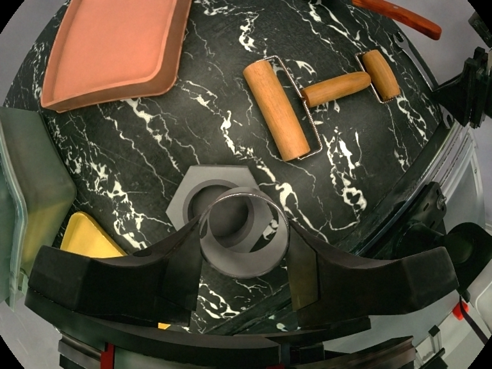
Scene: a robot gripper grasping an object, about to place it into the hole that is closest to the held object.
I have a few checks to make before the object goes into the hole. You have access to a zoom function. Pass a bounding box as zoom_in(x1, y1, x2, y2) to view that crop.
zoom_in(160, 140, 370, 350)
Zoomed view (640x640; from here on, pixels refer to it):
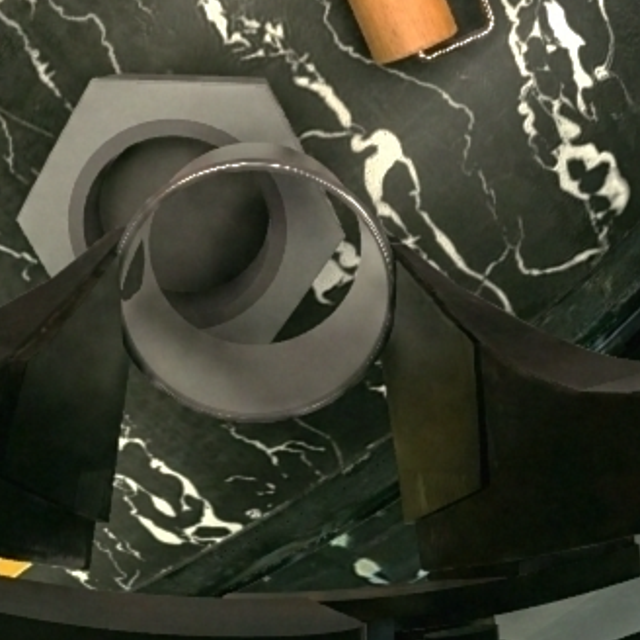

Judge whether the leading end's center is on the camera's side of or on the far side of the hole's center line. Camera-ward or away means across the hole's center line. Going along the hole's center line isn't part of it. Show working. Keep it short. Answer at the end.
Leading end at [255, 250], hole at [174, 230]
Gap along the axis ≈ 28.0 mm
Pushed straight in, it lands at [256, 220]
Its miss has a component of 30.8 px towards the camera
Scale that way ≈ 3.1 px/mm
Offset = 30.8 / 3.1 = 9.9 mm
So: camera's side

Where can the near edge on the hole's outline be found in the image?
[197, 138]

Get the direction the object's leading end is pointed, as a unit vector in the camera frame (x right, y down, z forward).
[-0.01, -0.14, 0.99]

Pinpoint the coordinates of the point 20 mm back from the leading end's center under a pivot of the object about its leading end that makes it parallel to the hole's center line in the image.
[254, 278]

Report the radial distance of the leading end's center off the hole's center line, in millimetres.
25.4
